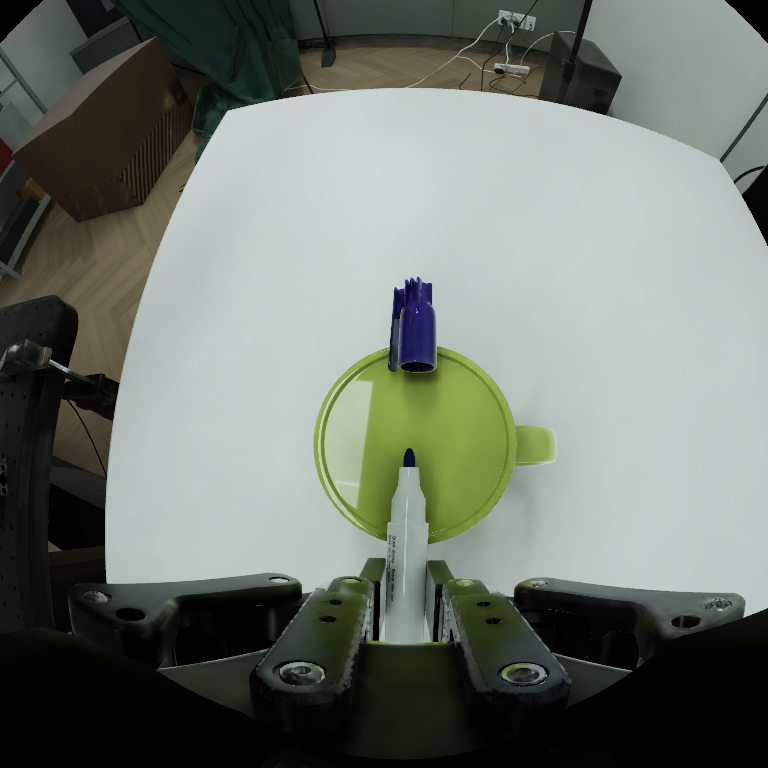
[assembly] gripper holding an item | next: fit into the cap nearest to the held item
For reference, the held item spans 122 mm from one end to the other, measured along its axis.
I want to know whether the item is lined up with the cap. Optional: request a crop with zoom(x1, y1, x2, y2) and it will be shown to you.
zoom(300, 270, 530, 500)
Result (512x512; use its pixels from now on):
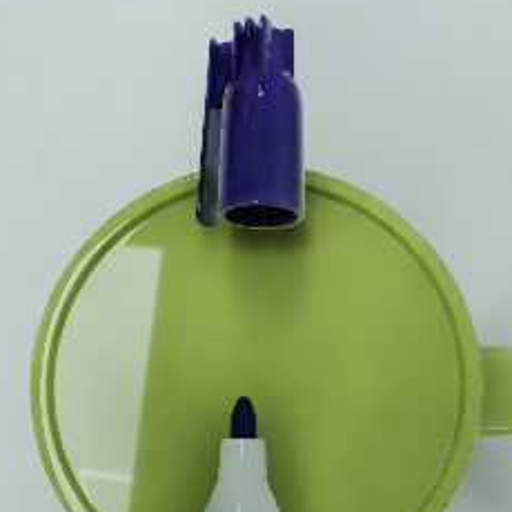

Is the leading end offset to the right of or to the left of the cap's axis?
Left

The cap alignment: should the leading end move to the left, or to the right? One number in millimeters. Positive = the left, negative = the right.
-2

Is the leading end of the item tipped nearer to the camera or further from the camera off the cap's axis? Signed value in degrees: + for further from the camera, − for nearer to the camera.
1

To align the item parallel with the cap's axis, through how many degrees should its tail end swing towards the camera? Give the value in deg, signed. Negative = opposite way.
-1
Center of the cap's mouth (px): [260, 216]
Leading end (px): [243, 395]
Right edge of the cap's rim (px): [298, 217]
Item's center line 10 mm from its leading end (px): [242, 454]
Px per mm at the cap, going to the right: 5.6
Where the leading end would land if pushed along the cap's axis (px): [250, 216]
